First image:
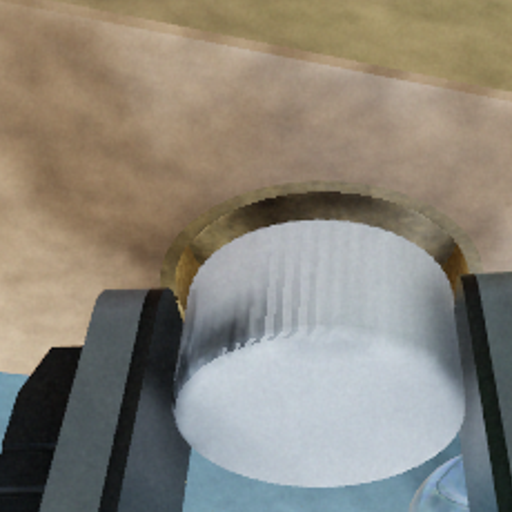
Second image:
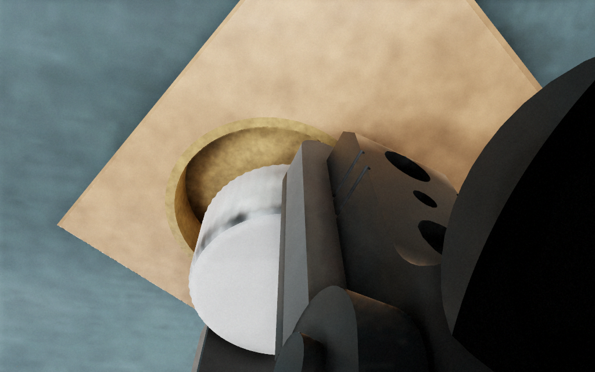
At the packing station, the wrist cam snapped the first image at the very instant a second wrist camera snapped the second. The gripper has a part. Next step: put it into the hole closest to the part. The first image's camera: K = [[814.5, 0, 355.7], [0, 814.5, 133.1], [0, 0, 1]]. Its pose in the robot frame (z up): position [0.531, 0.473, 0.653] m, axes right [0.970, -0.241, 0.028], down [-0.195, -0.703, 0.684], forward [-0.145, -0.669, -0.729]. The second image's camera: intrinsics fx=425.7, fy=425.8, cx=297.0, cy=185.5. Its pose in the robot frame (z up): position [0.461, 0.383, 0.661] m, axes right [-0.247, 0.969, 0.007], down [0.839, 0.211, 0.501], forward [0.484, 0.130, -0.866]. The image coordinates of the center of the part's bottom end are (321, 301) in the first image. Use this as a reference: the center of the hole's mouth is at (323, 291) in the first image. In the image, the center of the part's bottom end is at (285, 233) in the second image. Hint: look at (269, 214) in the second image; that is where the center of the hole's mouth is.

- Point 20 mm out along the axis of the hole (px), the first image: (323, 440)
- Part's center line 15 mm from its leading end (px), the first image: (320, 414)
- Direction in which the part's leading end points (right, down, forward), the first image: [-0.02, -0.66, 0.75]
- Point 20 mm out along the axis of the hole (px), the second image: (263, 285)
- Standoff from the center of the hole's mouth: 4.2 mm
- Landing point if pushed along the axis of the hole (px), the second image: (286, 221)
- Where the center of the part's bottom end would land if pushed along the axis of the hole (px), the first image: (321, 273)

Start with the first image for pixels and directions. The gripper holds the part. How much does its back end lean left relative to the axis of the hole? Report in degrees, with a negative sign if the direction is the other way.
0

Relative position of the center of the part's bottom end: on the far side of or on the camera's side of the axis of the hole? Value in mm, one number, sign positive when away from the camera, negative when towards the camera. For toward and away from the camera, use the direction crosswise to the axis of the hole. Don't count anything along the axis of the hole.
-3.7

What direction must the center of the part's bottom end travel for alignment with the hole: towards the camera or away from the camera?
Away

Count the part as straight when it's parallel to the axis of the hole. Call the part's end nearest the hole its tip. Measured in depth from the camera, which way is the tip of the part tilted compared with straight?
Away from the camera
